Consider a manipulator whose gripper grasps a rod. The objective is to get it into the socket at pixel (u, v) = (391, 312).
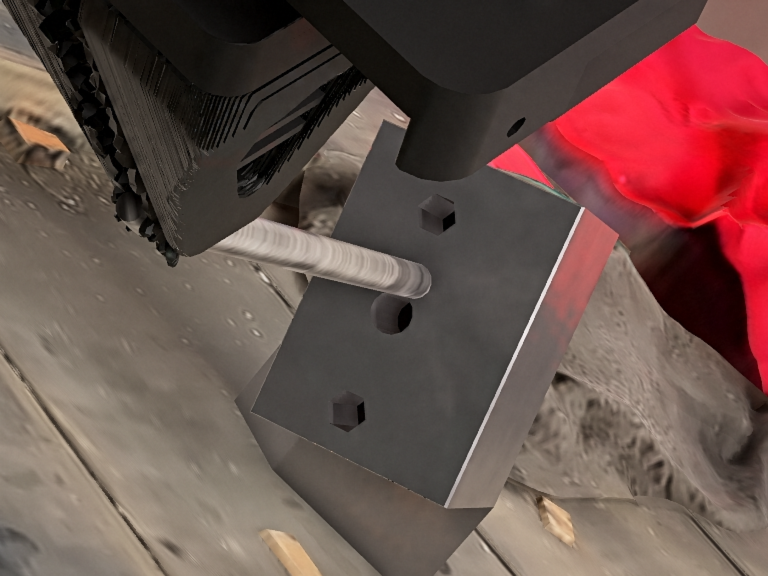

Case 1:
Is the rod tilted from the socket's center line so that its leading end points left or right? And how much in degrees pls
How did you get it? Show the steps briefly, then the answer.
Leading end at (414, 280)
50 mm back along its center line: (328, 258)
If it were straight, that would be at (342, 251)
The difference has a component of 13.6 px left
At about 5.83 px/mm, that's 13.6 / 5.83 = 2.3 mm
Its back end leans asin(2.3 / 50) = 3° that way, so its leading end points right
Answer: right, 3 degrees

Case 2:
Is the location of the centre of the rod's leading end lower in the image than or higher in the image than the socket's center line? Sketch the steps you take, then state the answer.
Leading end at (414, 280), socket at (391, 312)
Gap along the axis ≈ 2.1 mm
Pushed straight in, it lands at (416, 281)
Its miss has a component of 30.2 px up in the image
Scale that way ≈ 5.28 px/mm
Offset = 30.2 / 5.28 = 5.7 mm
Answer: higher

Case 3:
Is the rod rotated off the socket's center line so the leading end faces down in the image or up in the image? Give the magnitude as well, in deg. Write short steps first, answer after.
Leading end at (414, 280)
50 mm back along its center line: (328, 258)
If it were straight, that would be at (342, 251)
The difference has a component of 6.3 px down in the image
At about 6.02 px/mm, that's 6.3 / 6.02 = 1.0 mm
Its back end leans asin(1.0 / 50) = 1° that way, so its leading end points up in the image
Answer: up, 1 degree

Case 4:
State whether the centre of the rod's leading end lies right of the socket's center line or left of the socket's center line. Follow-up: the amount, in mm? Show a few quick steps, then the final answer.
Leading end at (414, 280), socket at (391, 312)
Gap along the axis ≈ 2.1 mm
Pushed straight in, it lands at (416, 281)
Its miss has a component of 25.5 px right
Scale that way ≈ 5.14 px/mm
Offset = 25.5 / 5.14 = 5.0 mm
Answer: right, 5.0 mm
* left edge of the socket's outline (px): (370, 313)
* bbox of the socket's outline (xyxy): [370, 291, 412, 334]
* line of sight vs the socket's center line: 15 degrees
